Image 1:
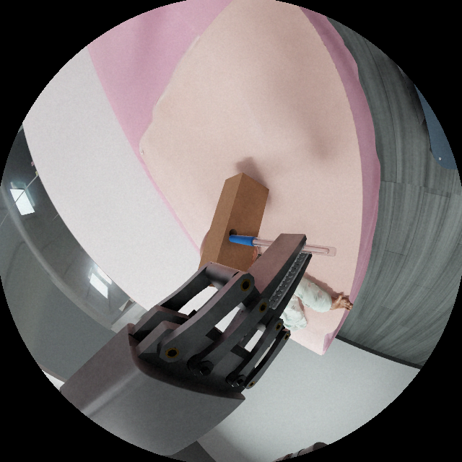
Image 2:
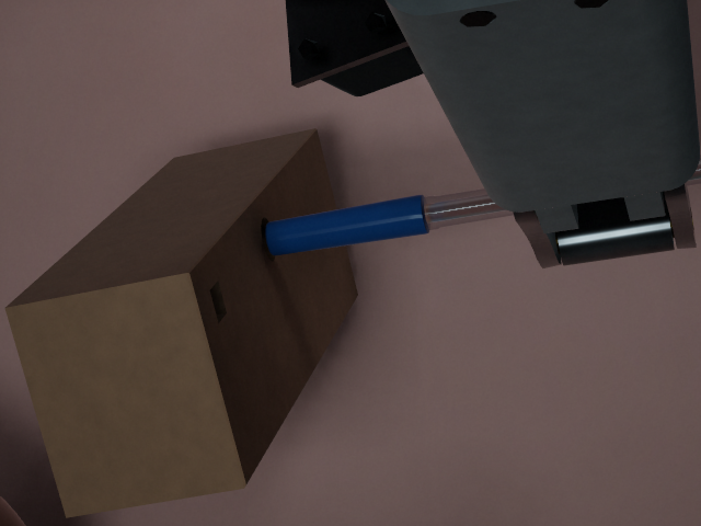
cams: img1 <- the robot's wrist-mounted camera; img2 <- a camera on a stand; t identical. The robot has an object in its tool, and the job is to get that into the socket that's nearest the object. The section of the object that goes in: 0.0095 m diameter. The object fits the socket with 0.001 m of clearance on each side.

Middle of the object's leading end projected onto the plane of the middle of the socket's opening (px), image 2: (261, 240)
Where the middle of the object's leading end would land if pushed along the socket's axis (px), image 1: (230, 238)

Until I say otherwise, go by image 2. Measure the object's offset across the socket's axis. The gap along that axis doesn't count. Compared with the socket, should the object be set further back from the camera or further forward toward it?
Further back

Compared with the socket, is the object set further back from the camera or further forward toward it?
Further forward
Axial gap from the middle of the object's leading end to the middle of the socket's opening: 2 mm
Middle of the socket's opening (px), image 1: (233, 233)
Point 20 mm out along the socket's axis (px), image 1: (242, 234)
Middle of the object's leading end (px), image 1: (231, 238)
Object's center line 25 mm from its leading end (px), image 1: (244, 240)
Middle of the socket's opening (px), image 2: (268, 239)
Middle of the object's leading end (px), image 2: (269, 239)
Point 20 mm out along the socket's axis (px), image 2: (342, 224)

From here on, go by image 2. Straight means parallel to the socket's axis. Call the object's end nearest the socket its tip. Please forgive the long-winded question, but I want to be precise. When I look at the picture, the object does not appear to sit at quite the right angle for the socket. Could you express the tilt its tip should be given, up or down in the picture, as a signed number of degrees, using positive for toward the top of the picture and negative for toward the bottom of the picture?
-2°

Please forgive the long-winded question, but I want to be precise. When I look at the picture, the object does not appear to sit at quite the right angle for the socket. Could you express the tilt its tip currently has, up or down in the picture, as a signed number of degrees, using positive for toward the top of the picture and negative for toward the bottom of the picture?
+2°
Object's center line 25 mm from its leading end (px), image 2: (364, 223)

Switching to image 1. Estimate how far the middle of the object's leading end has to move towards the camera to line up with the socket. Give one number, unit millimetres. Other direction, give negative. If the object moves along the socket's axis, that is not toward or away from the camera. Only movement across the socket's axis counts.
-3
